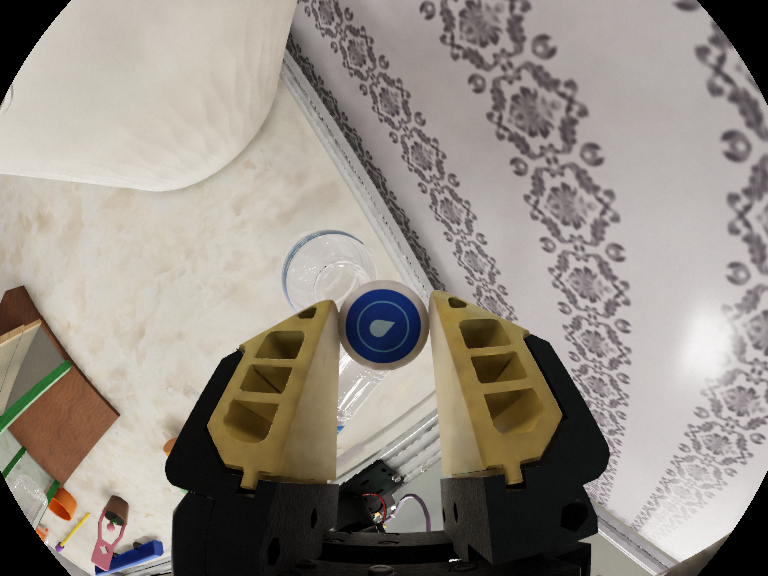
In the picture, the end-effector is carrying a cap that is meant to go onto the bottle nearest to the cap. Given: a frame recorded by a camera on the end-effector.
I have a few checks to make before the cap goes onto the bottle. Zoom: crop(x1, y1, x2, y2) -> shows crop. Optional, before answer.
crop(280, 230, 450, 400)
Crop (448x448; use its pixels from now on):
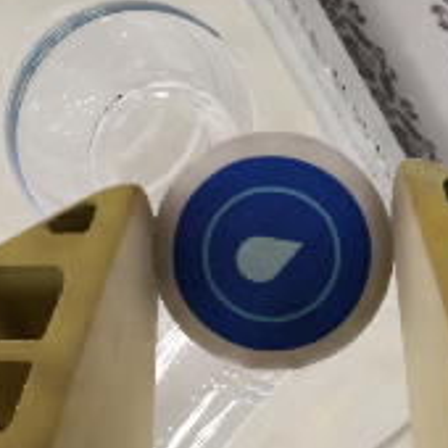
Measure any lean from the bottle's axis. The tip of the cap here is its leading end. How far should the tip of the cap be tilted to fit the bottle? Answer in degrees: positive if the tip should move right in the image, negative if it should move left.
-22°
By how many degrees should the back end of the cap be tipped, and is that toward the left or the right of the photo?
22°, toward the right.
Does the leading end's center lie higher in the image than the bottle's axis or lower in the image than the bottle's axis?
Lower
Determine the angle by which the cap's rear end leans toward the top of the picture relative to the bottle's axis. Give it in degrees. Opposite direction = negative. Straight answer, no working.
10
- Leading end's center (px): [275, 239]
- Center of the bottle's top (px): [182, 172]
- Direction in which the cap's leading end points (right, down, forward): [0.03, -0.01, 1.00]
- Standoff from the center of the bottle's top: 36.6 mm
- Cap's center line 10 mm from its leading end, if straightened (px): [302, 261]
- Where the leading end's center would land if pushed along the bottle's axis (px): [206, 182]
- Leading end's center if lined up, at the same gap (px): [245, 227]
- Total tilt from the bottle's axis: 24°
